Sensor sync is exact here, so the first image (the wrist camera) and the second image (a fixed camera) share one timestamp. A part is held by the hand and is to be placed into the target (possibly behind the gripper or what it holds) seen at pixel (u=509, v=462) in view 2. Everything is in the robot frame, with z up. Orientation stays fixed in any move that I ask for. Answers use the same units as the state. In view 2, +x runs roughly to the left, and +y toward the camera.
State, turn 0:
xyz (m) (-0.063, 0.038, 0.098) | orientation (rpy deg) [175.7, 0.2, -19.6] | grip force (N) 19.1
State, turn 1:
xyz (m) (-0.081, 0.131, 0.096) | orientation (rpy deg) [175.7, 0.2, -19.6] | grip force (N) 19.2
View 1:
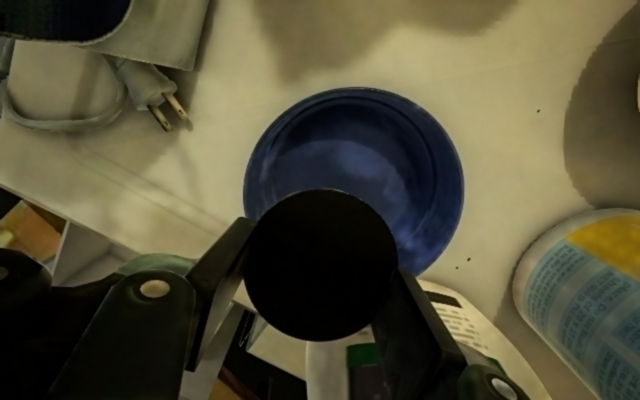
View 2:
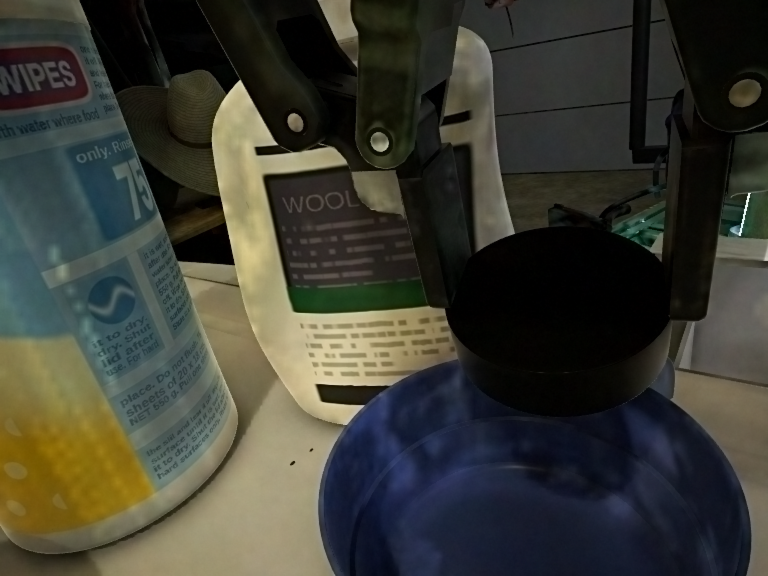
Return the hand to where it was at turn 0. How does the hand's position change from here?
(0.018, -0.093, 0.002)

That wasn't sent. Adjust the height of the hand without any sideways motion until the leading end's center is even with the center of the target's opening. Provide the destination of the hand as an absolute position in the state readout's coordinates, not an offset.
(-0.081, 0.131, 0.060)

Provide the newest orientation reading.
[175.7, 0.2, -19.6]
